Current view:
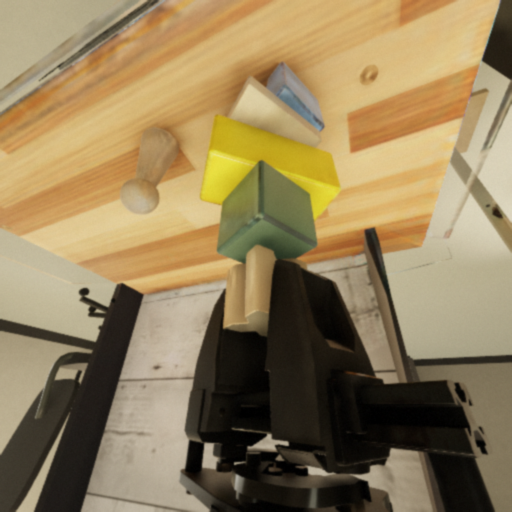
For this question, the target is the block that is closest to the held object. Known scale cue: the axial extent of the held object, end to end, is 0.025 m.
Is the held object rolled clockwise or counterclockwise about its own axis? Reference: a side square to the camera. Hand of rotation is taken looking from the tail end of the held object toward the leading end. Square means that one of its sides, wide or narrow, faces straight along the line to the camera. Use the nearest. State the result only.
clockwise

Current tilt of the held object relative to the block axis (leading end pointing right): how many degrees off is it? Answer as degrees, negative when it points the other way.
-0.5

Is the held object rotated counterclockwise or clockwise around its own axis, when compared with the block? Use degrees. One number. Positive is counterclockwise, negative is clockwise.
5.3

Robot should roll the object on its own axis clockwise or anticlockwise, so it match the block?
clockwise

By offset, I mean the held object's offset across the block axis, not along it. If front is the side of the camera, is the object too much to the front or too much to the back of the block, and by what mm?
Too much to the back, 8.9 mm.

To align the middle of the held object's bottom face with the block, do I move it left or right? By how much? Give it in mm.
0.2 mm right

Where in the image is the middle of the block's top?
(265, 250)

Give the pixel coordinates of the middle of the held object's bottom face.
(265, 267)

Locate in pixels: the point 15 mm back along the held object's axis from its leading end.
(266, 301)

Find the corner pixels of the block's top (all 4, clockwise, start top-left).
(214, 253), (260, 214), (319, 246), (269, 275)

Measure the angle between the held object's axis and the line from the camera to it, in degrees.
60.1

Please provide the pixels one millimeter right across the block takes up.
2.5

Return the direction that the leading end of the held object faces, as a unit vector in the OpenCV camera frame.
[0.00, -0.84, 0.54]

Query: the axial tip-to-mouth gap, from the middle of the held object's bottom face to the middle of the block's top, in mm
2.5

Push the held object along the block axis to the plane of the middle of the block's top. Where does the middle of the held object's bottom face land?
(265, 262)
